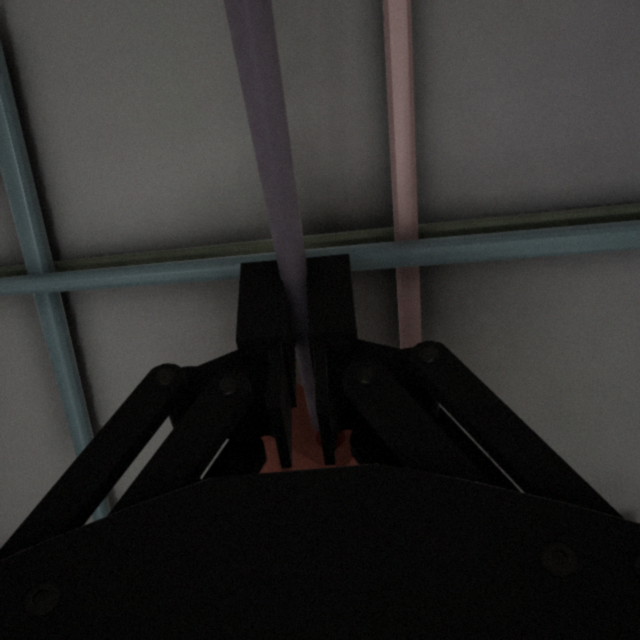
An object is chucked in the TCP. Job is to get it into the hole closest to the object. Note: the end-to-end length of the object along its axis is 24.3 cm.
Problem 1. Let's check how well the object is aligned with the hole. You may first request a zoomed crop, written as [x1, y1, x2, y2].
[240, 350, 350, 460]
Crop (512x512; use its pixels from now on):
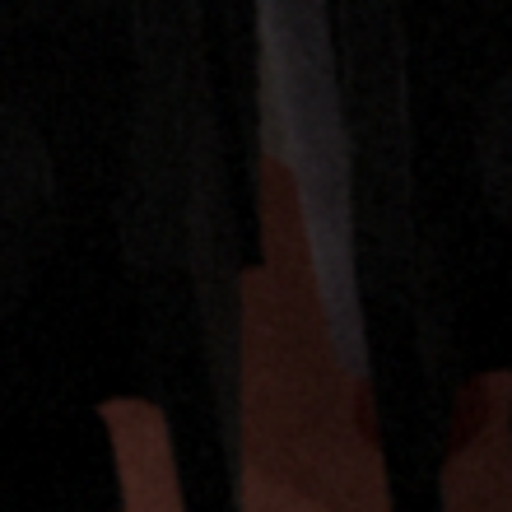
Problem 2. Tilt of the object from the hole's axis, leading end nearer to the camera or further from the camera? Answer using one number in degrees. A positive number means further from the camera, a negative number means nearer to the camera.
-4
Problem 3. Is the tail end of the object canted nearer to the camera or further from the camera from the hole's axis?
Further
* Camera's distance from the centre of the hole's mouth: 17.2 cm
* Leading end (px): (371, 358)
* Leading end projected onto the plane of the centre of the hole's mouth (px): (373, 373)
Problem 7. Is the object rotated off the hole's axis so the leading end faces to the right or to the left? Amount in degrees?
1 degree right
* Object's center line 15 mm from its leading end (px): (341, 180)
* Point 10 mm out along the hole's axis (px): (408, 301)
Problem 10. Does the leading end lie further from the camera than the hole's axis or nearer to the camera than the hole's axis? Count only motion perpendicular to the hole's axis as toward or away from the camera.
Further
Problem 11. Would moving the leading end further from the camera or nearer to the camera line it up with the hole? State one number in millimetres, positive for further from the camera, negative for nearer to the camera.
-1.9
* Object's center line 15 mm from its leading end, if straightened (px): (346, 199)
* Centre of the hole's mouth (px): (421, 402)
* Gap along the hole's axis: 1.5 mm
